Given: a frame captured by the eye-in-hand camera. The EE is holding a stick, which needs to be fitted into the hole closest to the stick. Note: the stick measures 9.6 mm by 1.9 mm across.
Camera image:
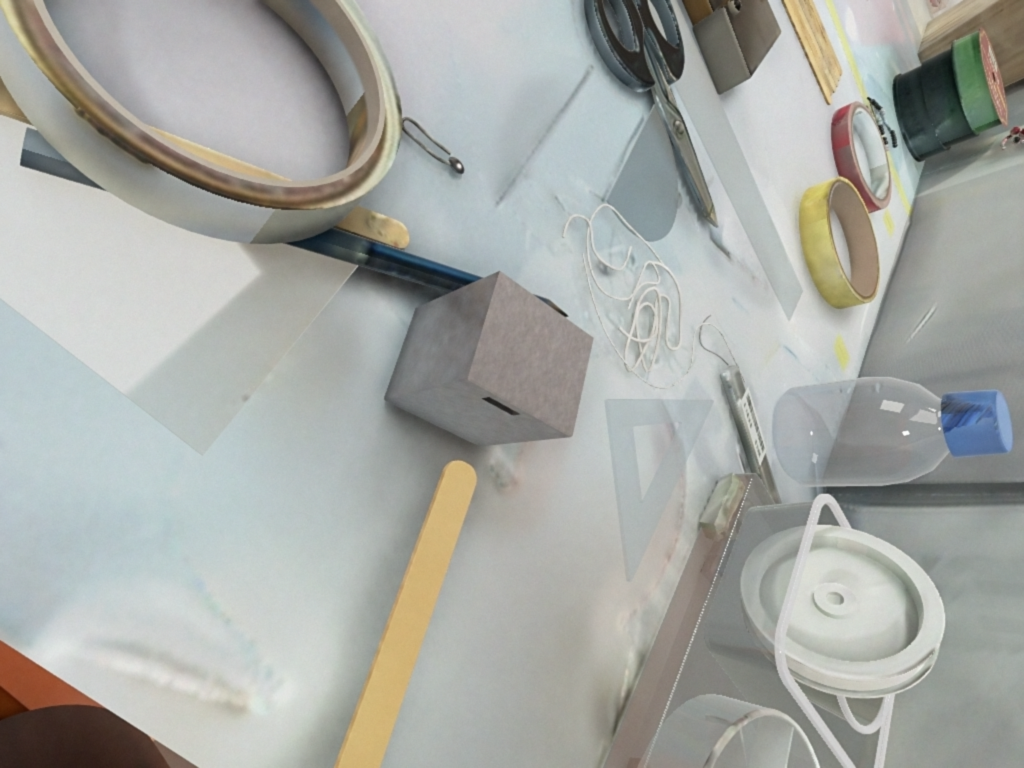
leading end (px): (464, 463)
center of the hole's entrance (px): (501, 406)
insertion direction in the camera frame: [0.24, -0.90, 0.37]
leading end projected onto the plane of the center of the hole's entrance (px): (479, 409)
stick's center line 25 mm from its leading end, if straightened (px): (436, 561)

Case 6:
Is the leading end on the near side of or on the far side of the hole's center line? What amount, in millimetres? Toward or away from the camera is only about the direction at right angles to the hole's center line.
6.7 mm to the far side

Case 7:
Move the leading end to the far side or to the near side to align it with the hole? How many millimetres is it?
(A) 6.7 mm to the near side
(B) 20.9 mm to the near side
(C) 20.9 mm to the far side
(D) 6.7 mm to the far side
A

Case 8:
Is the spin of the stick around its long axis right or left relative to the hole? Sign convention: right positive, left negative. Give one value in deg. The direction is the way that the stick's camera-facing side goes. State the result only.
-3

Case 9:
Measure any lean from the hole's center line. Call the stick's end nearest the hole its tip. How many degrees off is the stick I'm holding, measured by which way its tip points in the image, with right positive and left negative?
4°

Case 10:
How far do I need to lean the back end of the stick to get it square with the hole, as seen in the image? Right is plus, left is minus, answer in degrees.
4°
